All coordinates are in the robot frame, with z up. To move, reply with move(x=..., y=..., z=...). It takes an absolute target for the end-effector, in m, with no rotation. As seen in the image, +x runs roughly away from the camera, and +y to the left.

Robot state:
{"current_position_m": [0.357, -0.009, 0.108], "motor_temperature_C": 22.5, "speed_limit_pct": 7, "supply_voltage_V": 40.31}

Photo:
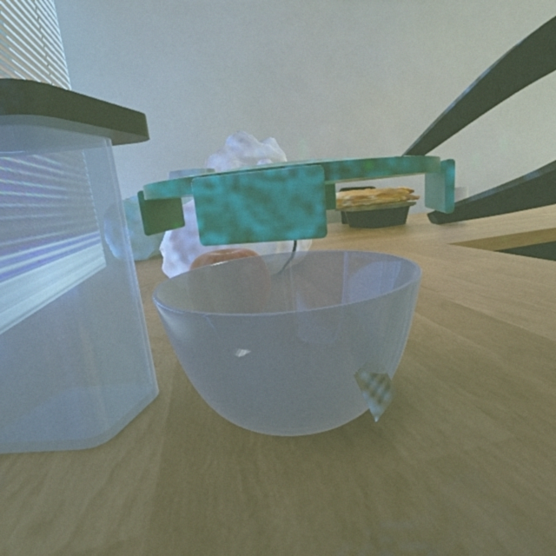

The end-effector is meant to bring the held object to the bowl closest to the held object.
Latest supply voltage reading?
40.31 V
